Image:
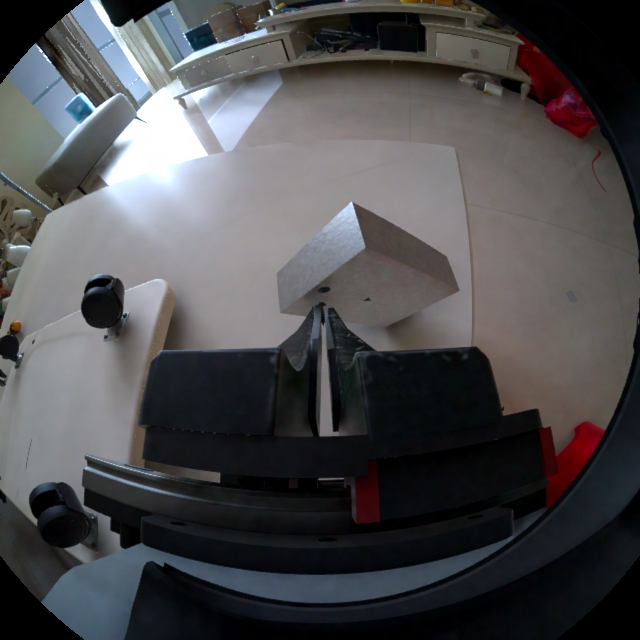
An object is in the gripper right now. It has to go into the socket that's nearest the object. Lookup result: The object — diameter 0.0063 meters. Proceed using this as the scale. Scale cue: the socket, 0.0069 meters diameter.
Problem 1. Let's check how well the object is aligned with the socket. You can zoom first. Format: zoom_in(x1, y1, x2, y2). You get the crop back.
zoom_in(270, 260, 370, 360)
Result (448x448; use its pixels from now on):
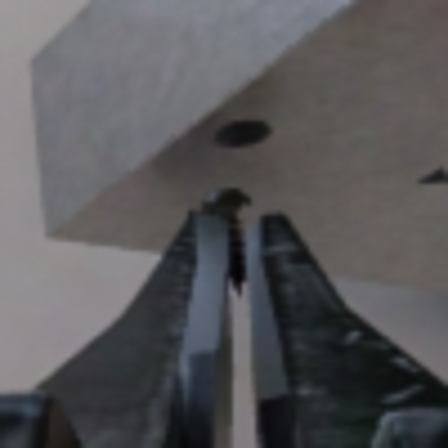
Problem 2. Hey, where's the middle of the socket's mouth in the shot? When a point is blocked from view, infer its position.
[242, 134]
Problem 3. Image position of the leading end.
[223, 192]
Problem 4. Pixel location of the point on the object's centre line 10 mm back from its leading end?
[236, 273]
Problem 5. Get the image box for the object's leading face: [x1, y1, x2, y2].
[197, 185, 249, 199]
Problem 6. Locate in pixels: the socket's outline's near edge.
[240, 120]
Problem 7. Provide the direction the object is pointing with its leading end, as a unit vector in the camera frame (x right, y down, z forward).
[-0.16, -0.98, 0.14]
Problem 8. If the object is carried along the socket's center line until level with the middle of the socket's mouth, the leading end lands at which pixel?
[219, 167]
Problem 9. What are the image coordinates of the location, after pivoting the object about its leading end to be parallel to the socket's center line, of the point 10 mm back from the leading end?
[235, 269]
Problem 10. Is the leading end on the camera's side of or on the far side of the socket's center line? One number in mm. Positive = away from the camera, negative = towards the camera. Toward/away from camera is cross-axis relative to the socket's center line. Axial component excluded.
8
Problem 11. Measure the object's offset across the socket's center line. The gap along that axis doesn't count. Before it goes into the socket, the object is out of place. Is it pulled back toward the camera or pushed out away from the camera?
Pushed out
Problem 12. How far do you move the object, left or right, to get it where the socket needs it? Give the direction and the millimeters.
3 mm right
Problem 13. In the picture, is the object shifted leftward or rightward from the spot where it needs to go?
It's shifted leftward.
